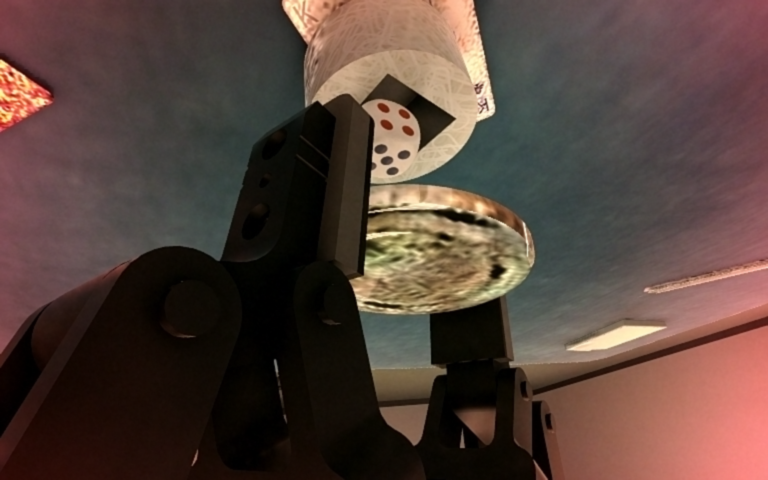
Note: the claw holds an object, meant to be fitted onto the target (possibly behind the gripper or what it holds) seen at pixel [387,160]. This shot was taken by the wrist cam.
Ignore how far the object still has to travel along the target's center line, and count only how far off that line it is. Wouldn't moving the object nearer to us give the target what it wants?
No
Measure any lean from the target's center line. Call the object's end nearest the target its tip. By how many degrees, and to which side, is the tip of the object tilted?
9° to the right
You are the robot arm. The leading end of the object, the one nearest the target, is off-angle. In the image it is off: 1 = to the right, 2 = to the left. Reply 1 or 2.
1
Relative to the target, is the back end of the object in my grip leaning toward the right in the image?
No
